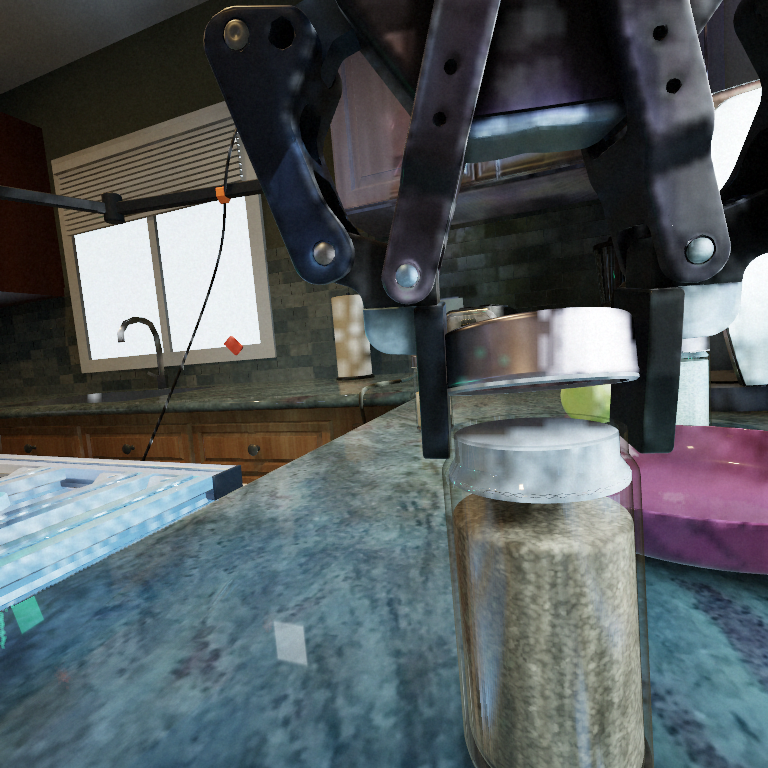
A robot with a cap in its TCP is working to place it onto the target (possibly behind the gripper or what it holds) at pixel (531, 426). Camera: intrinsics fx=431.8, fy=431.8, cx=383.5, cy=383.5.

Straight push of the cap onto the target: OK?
Not yet. Tilt the cap's top 2 degrees right and 9 degrees to the near side, pivoting on its bottom. Move the cap 1 mm left and 5 mm to the near side. Then slide it straight on.
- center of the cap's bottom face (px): (535, 388)
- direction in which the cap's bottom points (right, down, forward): [0.07, 0.99, -0.08]
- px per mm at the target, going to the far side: 0.8
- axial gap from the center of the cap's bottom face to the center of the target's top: 9 mm
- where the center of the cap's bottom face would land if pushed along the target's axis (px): (537, 422)
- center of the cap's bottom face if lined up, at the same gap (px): (529, 391)
